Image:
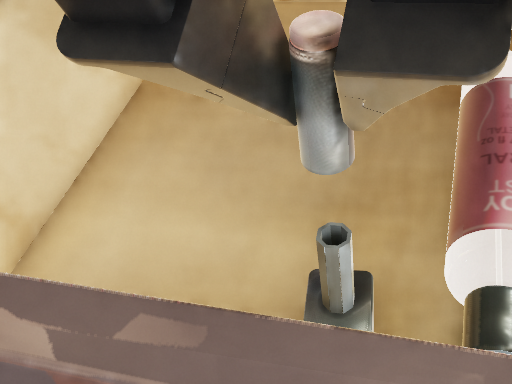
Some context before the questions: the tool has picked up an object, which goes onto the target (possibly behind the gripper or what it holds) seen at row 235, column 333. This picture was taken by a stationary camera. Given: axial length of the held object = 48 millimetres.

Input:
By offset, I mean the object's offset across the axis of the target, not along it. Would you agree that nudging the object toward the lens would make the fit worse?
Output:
No
